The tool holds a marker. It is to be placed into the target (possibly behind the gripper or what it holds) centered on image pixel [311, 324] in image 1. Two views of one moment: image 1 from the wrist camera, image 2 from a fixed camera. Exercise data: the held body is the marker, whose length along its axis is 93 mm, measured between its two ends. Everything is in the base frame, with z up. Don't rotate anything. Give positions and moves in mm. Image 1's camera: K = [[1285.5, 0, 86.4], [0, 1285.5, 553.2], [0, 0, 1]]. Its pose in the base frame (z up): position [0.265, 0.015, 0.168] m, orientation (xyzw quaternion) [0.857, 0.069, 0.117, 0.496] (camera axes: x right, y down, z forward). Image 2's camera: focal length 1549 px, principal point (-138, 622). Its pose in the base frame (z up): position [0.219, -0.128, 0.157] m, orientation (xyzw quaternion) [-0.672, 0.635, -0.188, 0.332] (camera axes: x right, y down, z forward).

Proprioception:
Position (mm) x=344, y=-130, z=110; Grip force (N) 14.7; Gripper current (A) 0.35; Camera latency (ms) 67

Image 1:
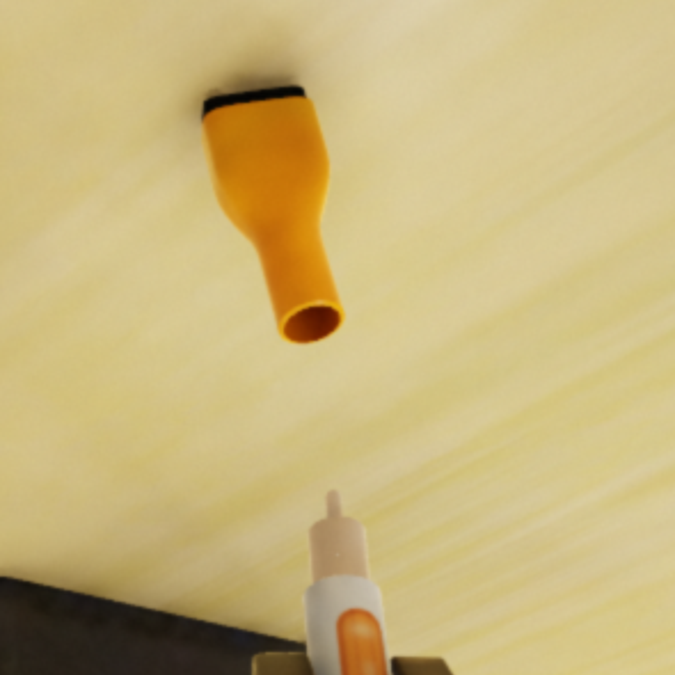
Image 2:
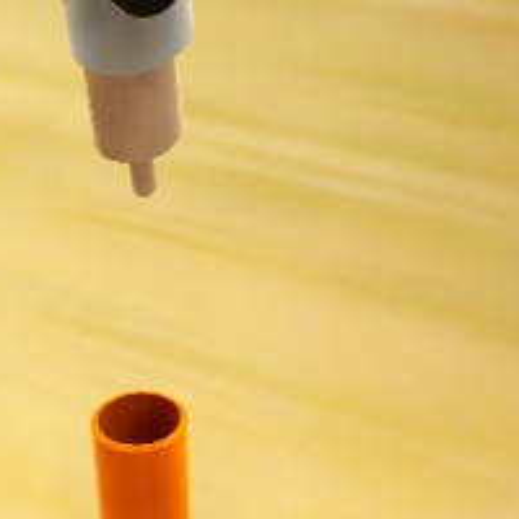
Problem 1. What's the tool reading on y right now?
-130

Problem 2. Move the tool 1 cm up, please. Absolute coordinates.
x=344, y=-130, z=120

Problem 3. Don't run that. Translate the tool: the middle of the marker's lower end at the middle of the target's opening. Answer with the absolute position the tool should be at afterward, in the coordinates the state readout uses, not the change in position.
x=347, y=-128, z=81
